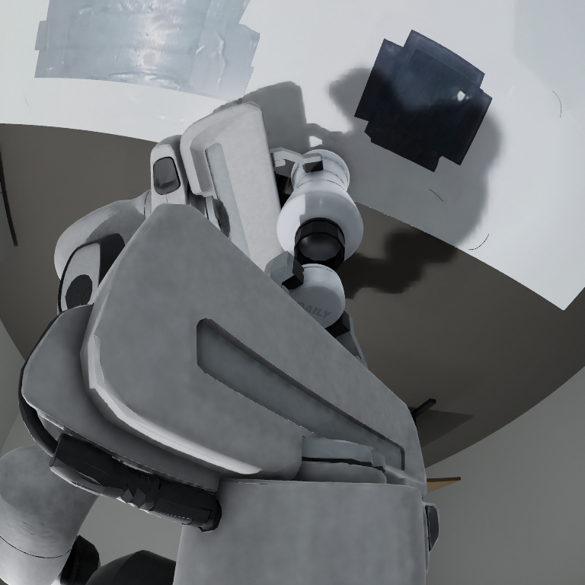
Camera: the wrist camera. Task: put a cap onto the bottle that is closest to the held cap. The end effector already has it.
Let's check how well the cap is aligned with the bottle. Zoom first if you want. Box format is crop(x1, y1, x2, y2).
crop(250, 210, 390, 350)
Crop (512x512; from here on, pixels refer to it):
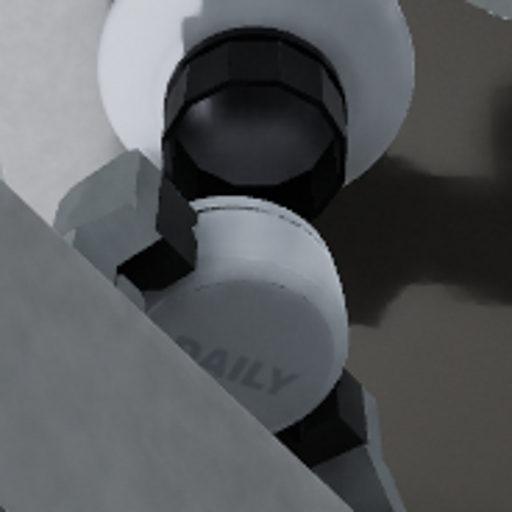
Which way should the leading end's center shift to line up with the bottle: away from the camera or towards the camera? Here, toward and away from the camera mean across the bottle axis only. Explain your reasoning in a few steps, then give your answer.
Leading end at (222, 293), bottle at (253, 161)
Gap along the axis ≈ 20.5 mm
Pushed straight on, it lands at (225, 223)
Its miss has a component of 63.4 px away from the camera
Scale that way ≈ 4.44 px/mm
Offset = 63.4 / 4.44 = 14.3 mm
Answer: Towards
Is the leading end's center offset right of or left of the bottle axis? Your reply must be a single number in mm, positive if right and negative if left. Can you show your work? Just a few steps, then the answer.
Leading end at (222, 293), bottle at (253, 161)
Gap along the axis ≈ 20.5 mm
Pushed straight on, it lands at (225, 223)
Its miss has a component of 26.0 px left
Scale that way ≈ 5.38 px/mm
Offset = 26.0 / 5.38 = 4.8 mm
Answer: -4.8
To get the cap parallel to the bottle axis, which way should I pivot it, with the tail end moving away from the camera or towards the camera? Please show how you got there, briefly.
If it were straight, the cap would be seen about 40° from end-on
It's seen about 37° from end-on
Its tail end leans 40 - 37 = 3° towards the camera, so its leading end points away from the camera
Answer: Away
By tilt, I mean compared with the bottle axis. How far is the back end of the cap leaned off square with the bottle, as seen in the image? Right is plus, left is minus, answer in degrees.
8°
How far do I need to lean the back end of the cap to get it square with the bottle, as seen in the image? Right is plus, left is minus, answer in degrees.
-8°
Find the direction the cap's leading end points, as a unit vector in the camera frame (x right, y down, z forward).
[-0.06, -0.59, 0.80]
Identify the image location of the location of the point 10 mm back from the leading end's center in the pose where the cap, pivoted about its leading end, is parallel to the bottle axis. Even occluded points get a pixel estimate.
(220, 332)
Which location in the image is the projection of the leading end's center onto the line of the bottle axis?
(252, 229)
